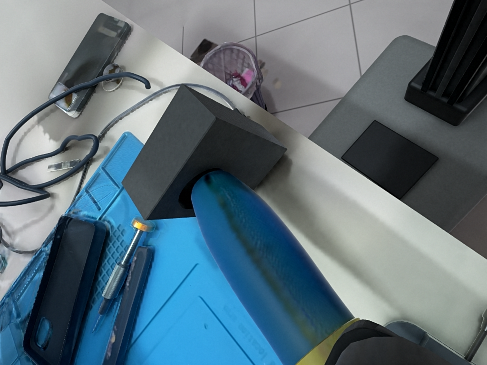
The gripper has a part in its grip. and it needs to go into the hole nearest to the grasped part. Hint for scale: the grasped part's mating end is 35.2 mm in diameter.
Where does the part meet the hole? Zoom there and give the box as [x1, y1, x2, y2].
[110, 75, 400, 365]
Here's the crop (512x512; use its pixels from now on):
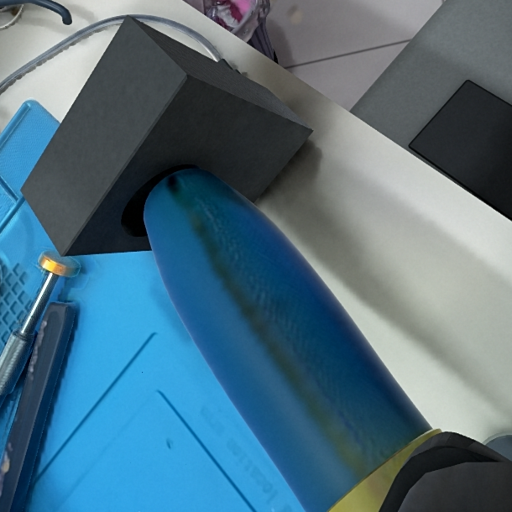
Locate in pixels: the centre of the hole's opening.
(165, 201)
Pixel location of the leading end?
(179, 198)
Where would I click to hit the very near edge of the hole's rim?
(147, 181)
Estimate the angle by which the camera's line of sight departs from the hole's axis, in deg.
60.4°
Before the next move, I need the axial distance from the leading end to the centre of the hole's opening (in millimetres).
3.4 mm
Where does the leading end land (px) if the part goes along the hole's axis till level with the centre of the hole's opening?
(174, 192)
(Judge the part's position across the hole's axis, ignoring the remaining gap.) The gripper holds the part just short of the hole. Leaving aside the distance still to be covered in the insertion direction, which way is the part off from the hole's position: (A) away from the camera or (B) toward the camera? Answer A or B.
B
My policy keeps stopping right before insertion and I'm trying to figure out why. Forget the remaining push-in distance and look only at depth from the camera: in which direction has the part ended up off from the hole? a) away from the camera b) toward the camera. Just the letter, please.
b
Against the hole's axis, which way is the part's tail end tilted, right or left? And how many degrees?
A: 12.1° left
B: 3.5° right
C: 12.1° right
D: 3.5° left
D
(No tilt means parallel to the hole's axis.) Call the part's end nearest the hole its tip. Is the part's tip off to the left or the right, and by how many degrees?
The right, 3.5°
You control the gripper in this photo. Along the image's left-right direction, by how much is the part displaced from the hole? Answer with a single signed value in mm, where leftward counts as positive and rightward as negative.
-4.8 mm
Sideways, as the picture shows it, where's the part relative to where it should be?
Too far right
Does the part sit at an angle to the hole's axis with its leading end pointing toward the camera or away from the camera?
away
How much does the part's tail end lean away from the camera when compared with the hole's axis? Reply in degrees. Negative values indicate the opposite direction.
-13.0
